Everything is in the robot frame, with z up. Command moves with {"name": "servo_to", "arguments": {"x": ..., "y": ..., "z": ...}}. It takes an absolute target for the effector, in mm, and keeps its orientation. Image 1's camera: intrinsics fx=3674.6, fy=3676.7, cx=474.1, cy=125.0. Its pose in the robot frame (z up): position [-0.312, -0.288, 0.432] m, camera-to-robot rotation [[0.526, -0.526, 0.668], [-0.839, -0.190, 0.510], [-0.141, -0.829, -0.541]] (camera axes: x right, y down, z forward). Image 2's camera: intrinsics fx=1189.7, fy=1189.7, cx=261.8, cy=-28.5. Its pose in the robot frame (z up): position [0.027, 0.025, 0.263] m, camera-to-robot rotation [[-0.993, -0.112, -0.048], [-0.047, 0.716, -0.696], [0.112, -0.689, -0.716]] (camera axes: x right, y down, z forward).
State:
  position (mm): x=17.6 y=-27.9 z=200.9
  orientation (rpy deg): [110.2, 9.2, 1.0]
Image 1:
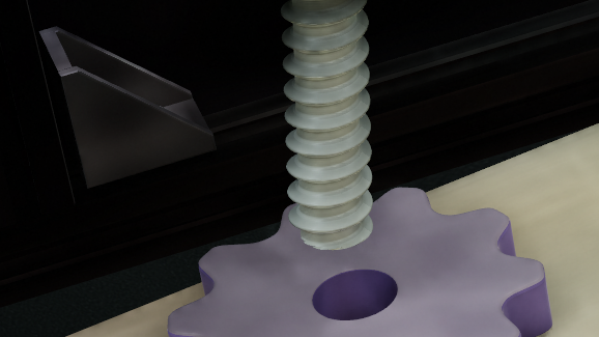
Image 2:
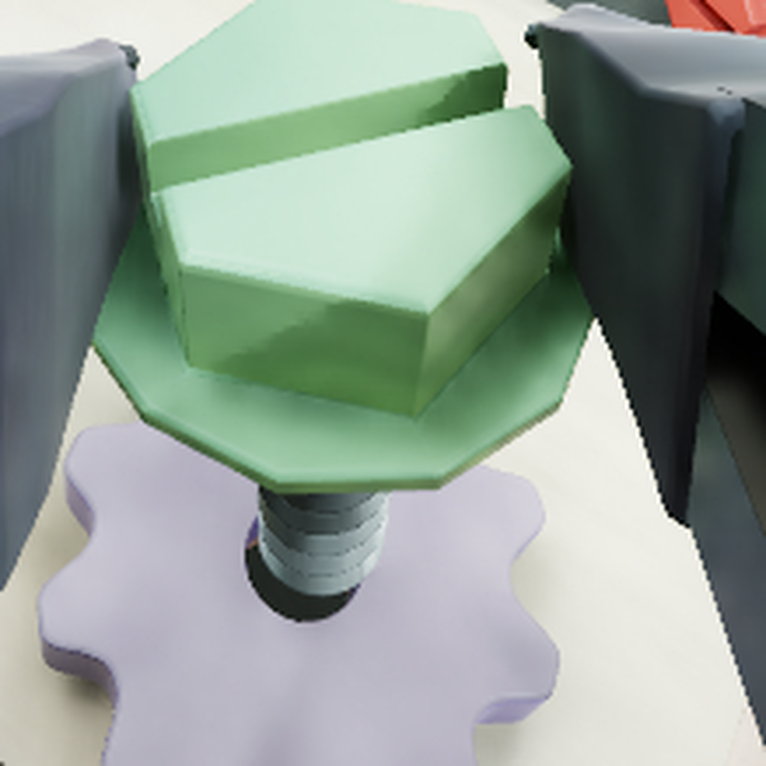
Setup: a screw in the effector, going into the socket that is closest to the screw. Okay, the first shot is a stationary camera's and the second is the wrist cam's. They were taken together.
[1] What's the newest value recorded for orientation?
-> [110.2, 9.2, 1.0]
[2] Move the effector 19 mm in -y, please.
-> {"name": "servo_to", "arguments": {"x": 17.6, "y": -46.9, "z": 200.9}}
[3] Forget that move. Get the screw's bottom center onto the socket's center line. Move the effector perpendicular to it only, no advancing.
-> {"name": "servo_to", "arguments": {"x": 17.3, "y": -29.5, "z": 200.9}}
